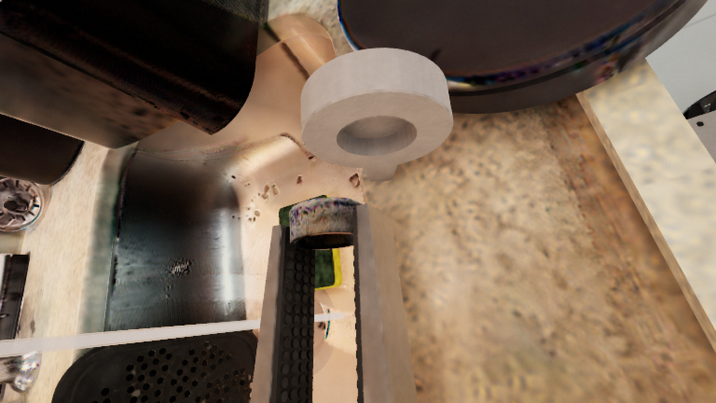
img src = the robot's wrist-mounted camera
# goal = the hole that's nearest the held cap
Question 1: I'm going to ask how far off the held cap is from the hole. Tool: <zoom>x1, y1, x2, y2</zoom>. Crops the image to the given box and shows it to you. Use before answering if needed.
<zoom>160, 30, 450, 320</zoom>
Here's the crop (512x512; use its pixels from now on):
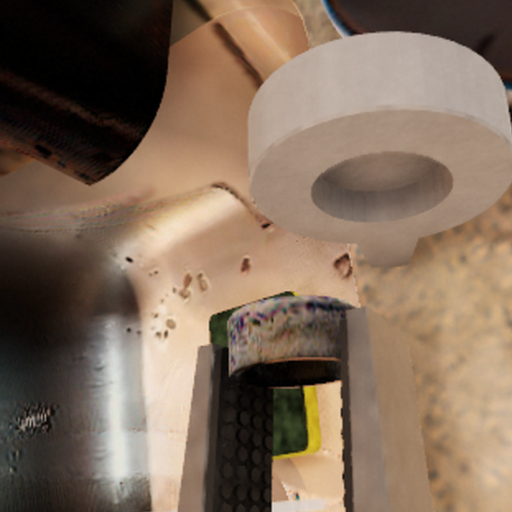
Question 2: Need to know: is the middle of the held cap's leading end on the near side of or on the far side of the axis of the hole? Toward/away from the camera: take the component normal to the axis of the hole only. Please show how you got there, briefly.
Leading end at [294, 314], hole at [381, 191]
Gap along the axis ≈ 23.0 mm
Pushed straight in, it lands at [291, 222]
Its miss has a component of 25.8 px to the far side
Scale that way ≈ 2.06 px/mm
Offset = 25.8 / 2.06 = 12.5 mm
=> Far side
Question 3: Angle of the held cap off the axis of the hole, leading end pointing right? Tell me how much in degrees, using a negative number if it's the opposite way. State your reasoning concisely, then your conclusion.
Leading end at [294, 314]
10 mm back along its center line: [297, 358]
If it were straight, that would be at [295, 358]
The difference has a component of 1.6 px right
At about 4.55 px/mm, that's 1.6 / 4.55 = 0.4 mm
Its rear end leans asin(0.4 / 10) = 2° that way, so its leading end points left
=> -2
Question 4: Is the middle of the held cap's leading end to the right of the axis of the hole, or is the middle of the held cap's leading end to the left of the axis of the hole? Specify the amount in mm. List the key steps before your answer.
Leading end at [294, 314], hole at [381, 191]
Gap along the axis ≈ 23.0 mm
Pushed straight in, it lands at [291, 222]
Its miss has a component of 91.5 px left
Scale that way ≈ 4.4 px/mm
Offset = 91.5 / 4.4 = 20.8 mm
=> Left, 20.8 mm
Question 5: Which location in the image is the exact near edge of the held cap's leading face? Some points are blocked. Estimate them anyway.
[287, 294]
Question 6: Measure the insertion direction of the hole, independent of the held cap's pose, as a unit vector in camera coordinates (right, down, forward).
[-0.06, -0.95, 0.31]
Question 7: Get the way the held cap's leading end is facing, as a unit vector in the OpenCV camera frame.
[-0.09, -0.95, 0.29]
